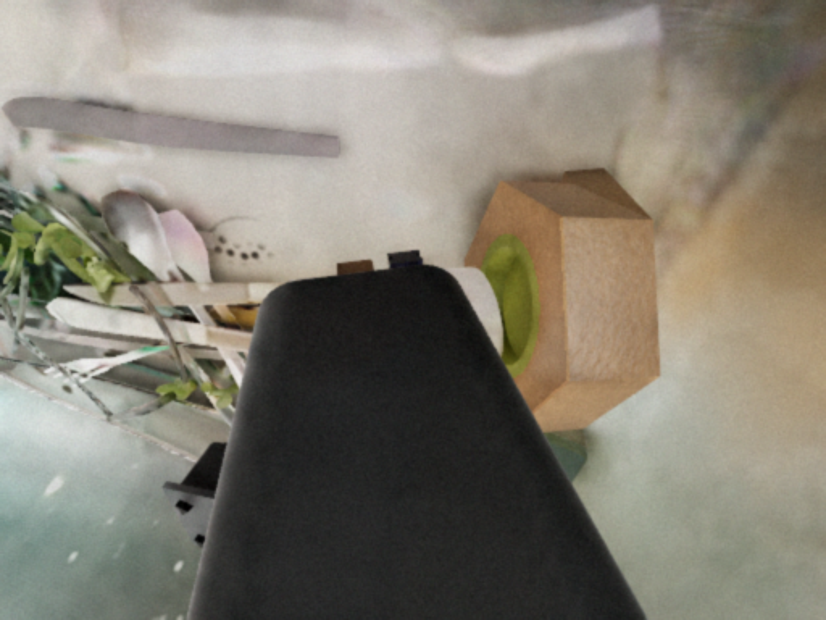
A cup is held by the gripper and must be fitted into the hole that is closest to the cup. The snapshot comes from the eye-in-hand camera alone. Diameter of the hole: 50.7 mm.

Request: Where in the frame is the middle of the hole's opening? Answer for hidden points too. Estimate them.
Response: (503, 306)

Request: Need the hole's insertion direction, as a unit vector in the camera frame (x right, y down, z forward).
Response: [0.97, -0.02, 0.24]

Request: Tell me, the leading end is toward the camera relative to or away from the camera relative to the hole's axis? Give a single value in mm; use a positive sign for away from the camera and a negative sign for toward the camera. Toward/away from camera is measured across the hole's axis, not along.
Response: 2.3

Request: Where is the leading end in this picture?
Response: (481, 317)

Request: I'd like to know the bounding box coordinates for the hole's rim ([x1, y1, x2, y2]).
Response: [481, 246, 532, 365]

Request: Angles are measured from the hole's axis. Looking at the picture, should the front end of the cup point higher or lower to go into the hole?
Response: lower

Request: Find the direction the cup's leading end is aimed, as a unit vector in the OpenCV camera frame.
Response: [0.96, -0.19, 0.21]

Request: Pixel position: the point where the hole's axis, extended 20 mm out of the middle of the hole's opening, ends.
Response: (459, 307)

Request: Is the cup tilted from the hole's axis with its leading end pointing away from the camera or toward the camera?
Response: toward

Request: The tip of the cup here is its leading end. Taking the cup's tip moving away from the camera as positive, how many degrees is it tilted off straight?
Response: -2.0°

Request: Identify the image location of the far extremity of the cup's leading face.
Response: (465, 316)

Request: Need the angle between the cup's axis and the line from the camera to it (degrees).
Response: 70.1
